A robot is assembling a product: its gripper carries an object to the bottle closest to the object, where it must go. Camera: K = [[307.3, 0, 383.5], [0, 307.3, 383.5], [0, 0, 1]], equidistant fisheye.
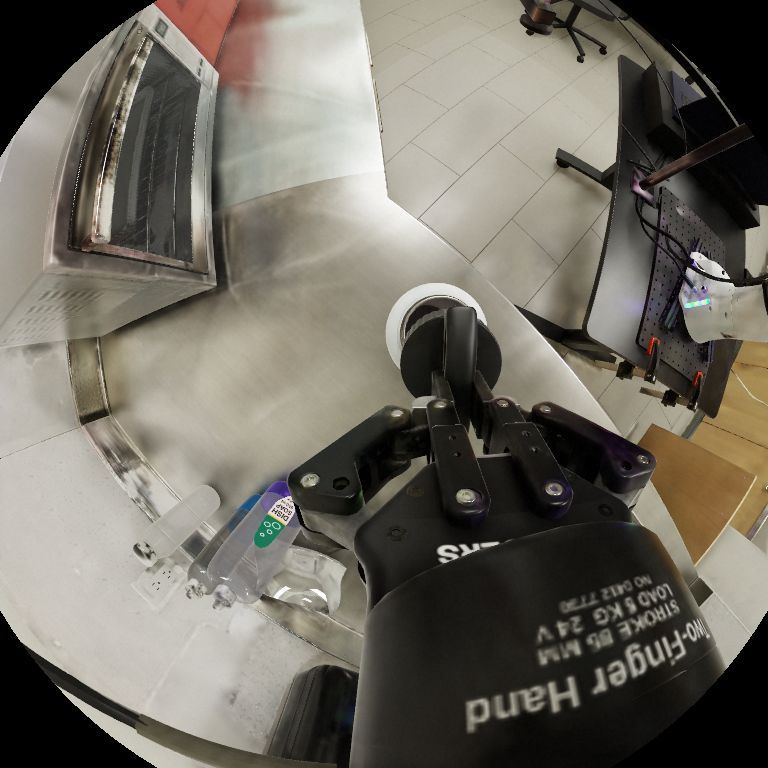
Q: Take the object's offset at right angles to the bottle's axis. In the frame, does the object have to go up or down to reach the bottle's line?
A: It has to go up in the frame.
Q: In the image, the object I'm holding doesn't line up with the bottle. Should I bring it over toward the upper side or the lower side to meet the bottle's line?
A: upper
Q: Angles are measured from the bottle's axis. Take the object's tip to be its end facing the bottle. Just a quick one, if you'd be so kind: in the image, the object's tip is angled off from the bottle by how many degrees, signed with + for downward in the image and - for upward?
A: -15°
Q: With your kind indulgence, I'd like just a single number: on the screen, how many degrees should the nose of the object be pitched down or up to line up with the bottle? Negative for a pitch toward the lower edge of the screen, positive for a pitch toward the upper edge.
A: -15°
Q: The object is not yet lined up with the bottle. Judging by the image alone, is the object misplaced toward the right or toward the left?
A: Toward the right
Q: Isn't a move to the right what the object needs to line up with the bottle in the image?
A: No
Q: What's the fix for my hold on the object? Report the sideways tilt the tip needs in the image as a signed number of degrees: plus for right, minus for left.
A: -2°
